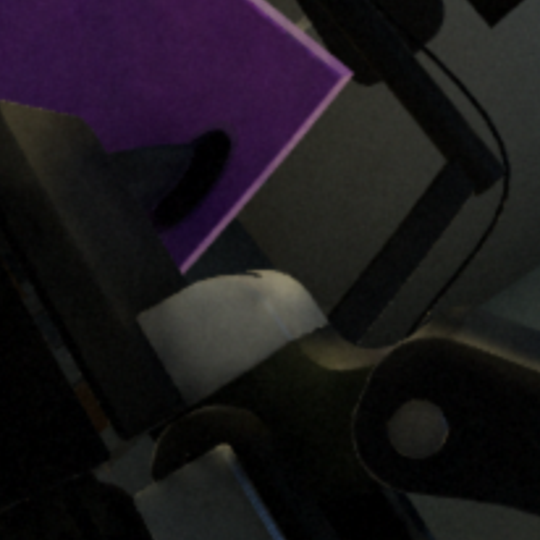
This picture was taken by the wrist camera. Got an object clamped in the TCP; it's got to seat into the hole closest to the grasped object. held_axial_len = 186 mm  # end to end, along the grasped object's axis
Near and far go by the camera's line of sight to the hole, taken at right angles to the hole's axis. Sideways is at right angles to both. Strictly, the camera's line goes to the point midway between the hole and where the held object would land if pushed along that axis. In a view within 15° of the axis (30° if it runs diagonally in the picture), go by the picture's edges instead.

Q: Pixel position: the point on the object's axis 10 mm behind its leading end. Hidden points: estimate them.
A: (151, 187)
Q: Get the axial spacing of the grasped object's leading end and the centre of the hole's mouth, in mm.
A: 0.9 mm
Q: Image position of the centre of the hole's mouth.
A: (181, 185)
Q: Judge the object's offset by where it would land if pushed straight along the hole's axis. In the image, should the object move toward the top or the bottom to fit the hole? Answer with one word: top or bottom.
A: bottom
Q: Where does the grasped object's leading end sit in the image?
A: (169, 184)
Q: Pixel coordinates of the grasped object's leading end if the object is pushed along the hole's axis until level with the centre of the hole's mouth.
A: (171, 183)
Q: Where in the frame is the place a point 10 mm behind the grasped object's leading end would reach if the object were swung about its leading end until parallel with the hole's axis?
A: (151, 191)
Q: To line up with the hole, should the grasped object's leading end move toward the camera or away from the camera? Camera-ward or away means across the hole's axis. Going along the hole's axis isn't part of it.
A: Toward
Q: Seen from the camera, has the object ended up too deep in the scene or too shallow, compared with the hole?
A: Too deep
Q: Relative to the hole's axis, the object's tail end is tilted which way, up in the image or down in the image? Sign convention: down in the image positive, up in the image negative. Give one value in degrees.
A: -4
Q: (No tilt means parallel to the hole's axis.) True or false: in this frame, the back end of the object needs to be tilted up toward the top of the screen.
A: False
